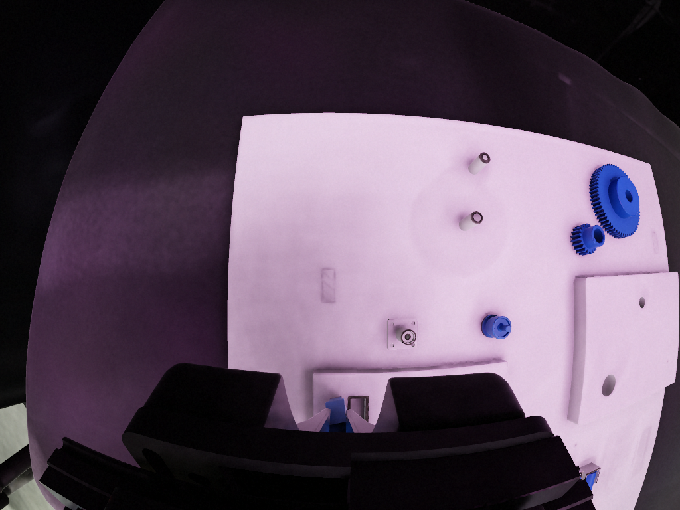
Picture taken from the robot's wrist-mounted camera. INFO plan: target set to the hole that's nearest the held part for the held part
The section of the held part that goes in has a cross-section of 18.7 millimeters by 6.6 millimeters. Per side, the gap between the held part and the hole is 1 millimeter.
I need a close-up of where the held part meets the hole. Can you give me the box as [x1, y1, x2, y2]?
[300, 360, 400, 460]
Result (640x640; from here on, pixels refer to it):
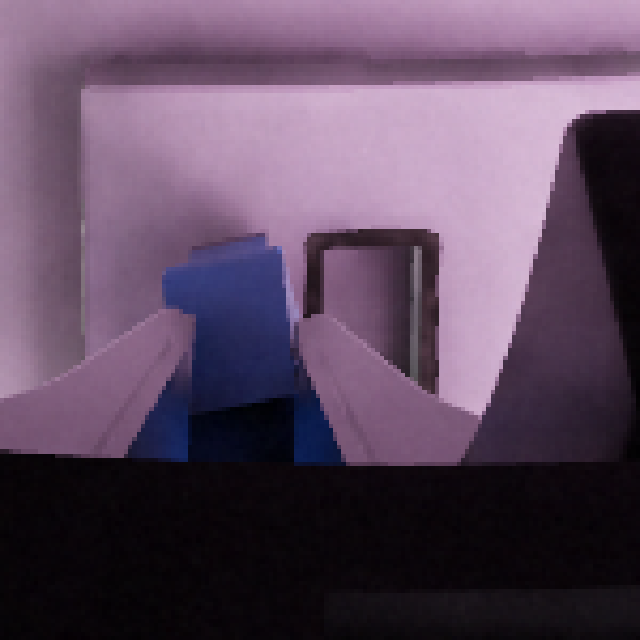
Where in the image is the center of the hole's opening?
[371, 354]
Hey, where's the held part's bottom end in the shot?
[254, 336]
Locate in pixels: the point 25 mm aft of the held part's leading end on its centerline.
[252, 454]
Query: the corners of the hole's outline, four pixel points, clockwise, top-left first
[322, 247], [422, 245], [419, 457], [320, 460]
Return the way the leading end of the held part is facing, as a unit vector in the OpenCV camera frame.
[0.00, 0.14, 0.99]
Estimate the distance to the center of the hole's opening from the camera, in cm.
18.1 cm
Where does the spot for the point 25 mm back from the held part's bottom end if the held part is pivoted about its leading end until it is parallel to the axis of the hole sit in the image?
[260, 451]
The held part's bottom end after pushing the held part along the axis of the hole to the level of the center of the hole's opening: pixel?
[253, 321]
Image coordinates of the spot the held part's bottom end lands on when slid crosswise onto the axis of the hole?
[374, 370]
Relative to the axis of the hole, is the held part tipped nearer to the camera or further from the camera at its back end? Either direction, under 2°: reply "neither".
neither
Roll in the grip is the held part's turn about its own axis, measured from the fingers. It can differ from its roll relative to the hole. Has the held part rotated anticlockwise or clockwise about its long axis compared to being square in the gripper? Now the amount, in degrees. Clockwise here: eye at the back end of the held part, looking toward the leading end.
anticlockwise, 15°
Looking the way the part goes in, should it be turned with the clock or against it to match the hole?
With it
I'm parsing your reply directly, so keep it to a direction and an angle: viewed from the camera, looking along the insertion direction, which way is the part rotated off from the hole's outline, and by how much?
counterclockwise 14°
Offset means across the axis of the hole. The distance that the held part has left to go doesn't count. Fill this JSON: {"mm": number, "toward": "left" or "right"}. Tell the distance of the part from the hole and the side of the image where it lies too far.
{"mm": 9.6, "toward": "left"}
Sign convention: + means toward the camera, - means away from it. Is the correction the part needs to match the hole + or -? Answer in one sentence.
The correction is -.
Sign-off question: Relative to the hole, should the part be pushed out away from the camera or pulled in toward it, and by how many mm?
Out away from the camera, 4.6 mm
